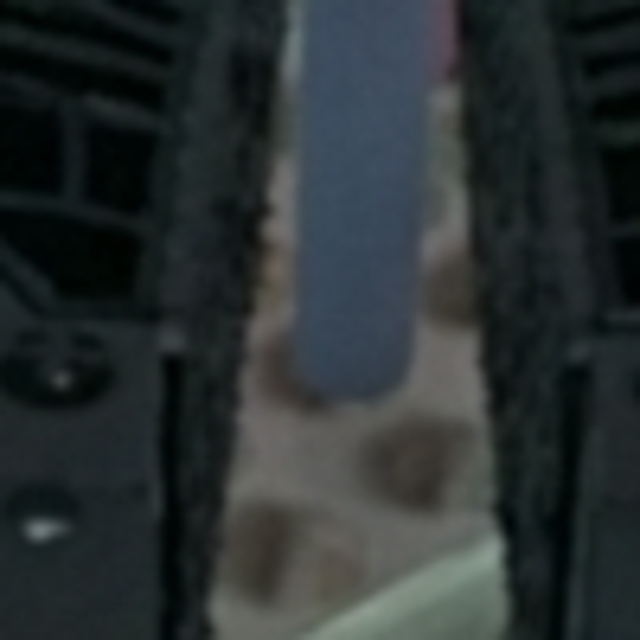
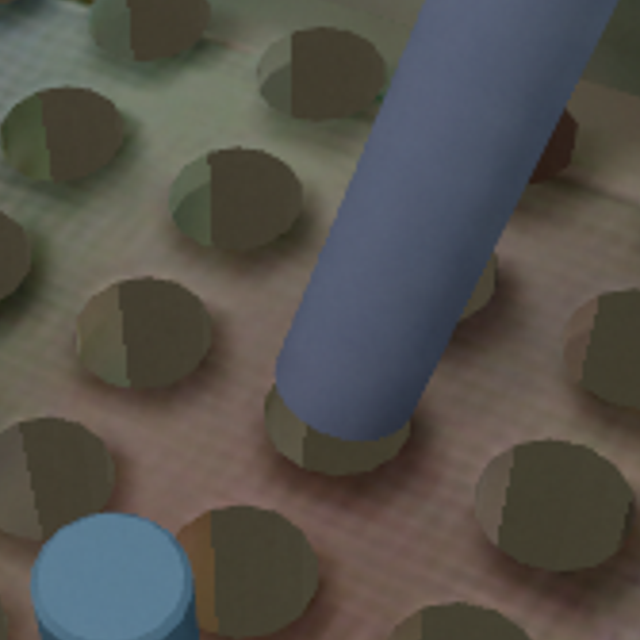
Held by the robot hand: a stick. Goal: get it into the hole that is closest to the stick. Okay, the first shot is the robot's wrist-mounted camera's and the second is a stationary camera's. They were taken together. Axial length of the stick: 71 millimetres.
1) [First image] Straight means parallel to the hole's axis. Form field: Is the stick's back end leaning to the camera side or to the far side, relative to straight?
The back end leans 17° to the camera side.

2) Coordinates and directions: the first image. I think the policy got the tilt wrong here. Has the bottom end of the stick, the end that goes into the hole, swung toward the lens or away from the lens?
away

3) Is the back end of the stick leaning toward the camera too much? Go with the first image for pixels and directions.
Yes
